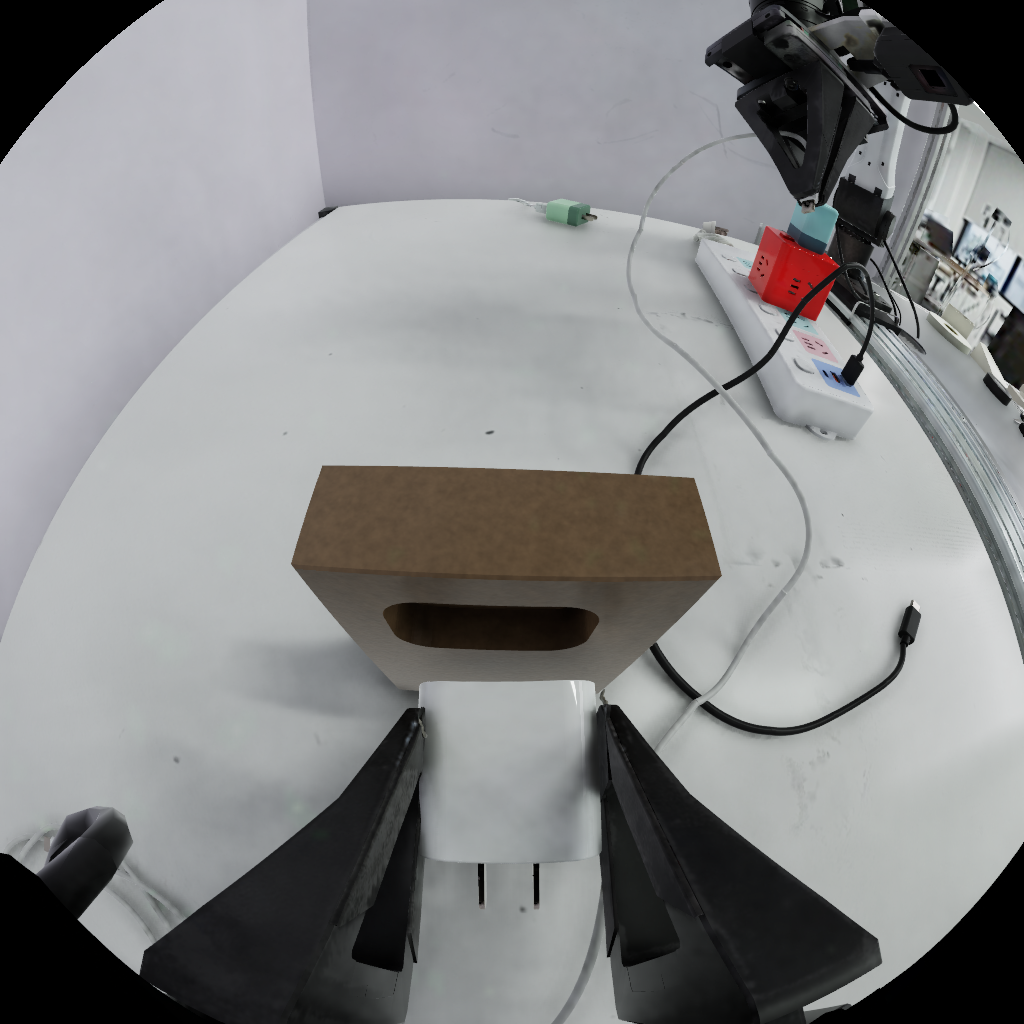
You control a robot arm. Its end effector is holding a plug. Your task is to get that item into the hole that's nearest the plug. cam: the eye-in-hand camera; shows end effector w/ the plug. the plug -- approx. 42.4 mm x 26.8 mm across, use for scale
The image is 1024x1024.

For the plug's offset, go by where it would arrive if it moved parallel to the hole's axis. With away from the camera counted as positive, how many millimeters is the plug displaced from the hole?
23.9 mm
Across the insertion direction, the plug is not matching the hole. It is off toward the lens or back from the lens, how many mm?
Back from the lens, 23.9 mm.
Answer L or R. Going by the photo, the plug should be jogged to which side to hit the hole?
L
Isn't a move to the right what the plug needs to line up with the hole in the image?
No
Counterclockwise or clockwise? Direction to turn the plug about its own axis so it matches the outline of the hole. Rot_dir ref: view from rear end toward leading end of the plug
clockwise
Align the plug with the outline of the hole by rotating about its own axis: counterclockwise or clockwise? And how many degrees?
clockwise, 4°
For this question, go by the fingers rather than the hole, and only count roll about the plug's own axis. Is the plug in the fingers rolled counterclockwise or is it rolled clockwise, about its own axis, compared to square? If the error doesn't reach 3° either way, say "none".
none
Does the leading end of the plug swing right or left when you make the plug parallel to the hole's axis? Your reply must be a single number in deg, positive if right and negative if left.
+1
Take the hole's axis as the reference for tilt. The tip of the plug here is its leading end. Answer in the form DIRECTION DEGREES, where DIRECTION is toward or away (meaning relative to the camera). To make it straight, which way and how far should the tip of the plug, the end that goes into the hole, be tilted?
away 3
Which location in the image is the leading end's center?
x=507, y=689
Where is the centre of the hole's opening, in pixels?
x=490, y=631
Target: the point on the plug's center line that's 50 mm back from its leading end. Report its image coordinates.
x=509, y=880
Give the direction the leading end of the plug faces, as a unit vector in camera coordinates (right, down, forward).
[-0.01, -0.85, 0.53]
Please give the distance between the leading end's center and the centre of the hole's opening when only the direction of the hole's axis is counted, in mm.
7.6 mm
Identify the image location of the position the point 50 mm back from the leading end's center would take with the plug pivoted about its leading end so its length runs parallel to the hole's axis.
x=505, y=883
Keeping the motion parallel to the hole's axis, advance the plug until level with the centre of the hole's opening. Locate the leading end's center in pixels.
x=507, y=661
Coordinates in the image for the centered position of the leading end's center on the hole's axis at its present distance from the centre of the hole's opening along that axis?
x=489, y=666
